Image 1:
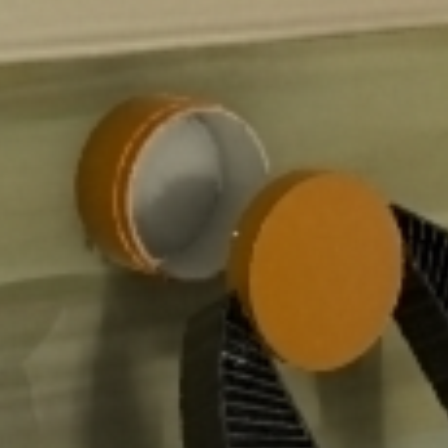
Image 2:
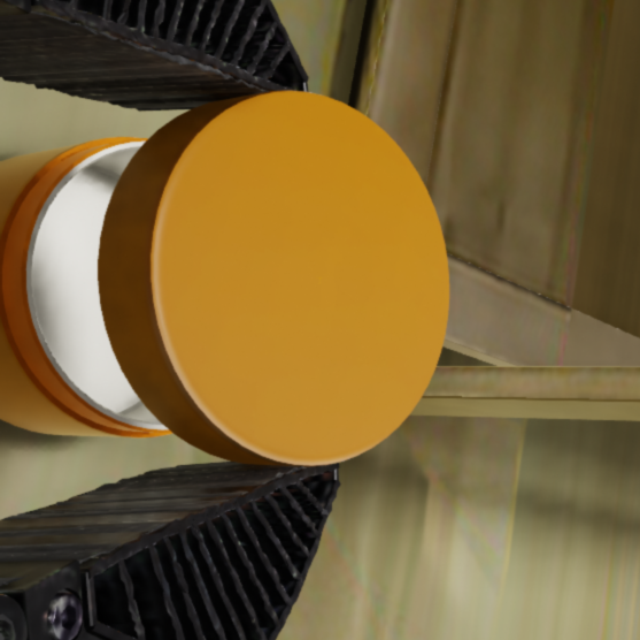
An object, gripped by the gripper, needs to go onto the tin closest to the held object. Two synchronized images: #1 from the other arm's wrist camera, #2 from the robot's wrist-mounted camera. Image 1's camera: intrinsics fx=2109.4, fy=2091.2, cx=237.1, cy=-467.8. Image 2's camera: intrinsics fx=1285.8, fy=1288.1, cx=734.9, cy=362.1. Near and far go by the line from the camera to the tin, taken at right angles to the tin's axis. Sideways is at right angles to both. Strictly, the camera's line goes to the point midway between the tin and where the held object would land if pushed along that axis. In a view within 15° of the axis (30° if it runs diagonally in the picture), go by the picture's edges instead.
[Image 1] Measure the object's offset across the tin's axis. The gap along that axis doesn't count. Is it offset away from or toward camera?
Away

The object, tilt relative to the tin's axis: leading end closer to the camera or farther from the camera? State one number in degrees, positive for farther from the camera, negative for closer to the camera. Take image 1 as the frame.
0
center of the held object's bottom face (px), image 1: [304, 264]
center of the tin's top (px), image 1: [200, 193]
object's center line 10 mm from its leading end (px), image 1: [326, 270]
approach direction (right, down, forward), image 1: [-0.55, 0.12, 0.82]
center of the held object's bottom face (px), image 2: [267, 282]
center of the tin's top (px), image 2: [168, 286]
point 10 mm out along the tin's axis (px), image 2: [205, 282]
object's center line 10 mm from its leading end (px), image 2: [314, 279]
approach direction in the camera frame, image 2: [-0.86, 0.02, 0.52]
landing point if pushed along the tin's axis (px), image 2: [86, 297]
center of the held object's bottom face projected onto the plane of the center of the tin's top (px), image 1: [218, 238]
